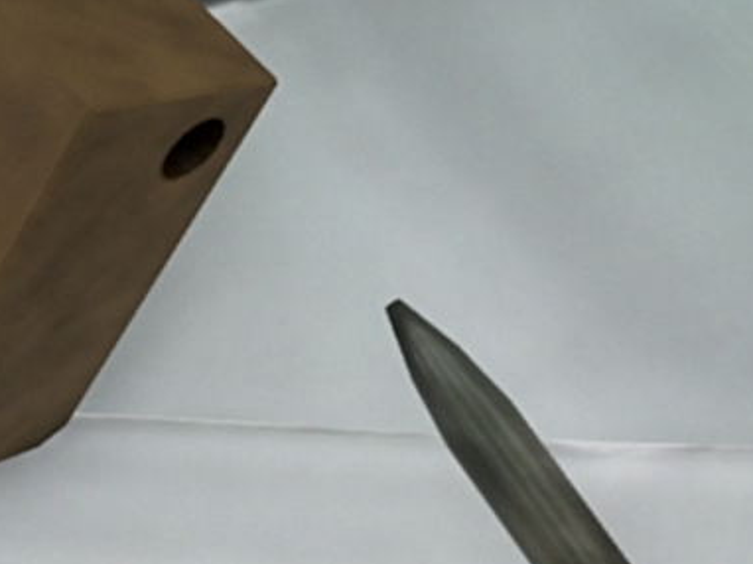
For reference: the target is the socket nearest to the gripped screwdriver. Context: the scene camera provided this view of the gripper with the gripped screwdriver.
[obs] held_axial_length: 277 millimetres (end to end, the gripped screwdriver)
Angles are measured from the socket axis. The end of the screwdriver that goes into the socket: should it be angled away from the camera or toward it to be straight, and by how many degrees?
Away from the camera, 4°
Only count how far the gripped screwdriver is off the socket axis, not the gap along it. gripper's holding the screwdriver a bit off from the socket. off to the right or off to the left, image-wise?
to the right
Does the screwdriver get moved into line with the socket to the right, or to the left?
left
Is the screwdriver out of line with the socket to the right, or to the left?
right
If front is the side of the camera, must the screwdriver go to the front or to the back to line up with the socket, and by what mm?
To the back, 4.9 mm.
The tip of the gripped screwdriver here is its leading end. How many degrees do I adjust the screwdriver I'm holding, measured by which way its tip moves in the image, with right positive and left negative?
-9°
